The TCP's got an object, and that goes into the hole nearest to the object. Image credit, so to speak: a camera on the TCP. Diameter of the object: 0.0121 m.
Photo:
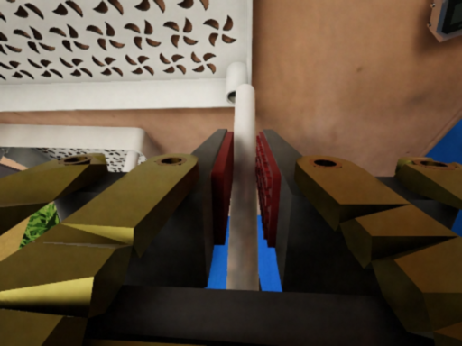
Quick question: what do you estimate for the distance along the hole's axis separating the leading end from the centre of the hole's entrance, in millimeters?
3.7
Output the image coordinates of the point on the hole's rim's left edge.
[227, 97]
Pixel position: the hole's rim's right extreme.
[246, 97]
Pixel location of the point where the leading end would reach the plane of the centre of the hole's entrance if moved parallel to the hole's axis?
[245, 87]
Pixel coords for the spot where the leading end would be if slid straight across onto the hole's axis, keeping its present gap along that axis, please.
[236, 102]
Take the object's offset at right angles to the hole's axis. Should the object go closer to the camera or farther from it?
Farther
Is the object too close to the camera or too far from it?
Too close
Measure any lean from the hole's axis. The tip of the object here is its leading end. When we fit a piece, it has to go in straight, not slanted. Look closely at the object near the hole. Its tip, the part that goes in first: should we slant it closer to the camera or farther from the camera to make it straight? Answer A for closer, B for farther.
A
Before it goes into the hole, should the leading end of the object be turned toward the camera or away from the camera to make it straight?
toward
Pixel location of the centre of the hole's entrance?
[237, 97]
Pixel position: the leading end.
[245, 91]
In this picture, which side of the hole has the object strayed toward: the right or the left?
It has strayed toward the right.
